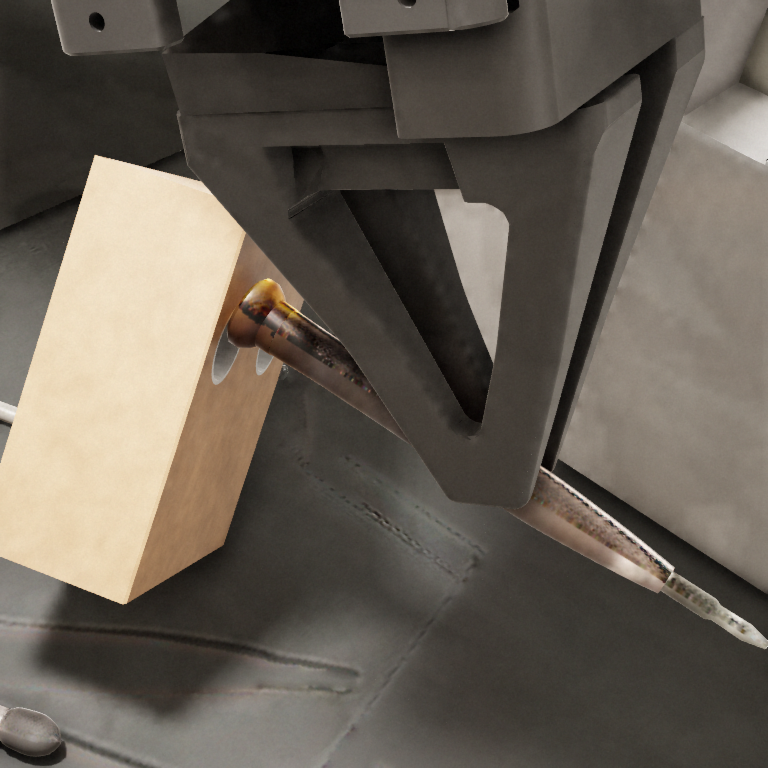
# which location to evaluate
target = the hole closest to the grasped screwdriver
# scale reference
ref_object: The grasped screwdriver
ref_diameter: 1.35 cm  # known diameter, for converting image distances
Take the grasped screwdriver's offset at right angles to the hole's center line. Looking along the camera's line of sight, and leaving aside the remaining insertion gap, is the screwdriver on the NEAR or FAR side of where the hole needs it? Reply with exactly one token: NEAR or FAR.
NEAR

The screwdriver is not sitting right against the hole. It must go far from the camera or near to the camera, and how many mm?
Far from the camera, by 5.0 mm.

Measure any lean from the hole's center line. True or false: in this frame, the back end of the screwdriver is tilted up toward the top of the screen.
False

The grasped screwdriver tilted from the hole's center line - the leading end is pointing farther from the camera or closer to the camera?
Farther
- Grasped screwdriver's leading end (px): [244, 306]
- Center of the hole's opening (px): [230, 343]
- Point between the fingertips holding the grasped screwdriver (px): [502, 487]
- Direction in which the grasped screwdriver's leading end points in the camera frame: [-0.82, -0.53, 0.19]
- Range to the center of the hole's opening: 26.6 cm
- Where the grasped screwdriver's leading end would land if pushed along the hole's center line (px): [236, 304]
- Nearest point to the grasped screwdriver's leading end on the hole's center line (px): [237, 345]
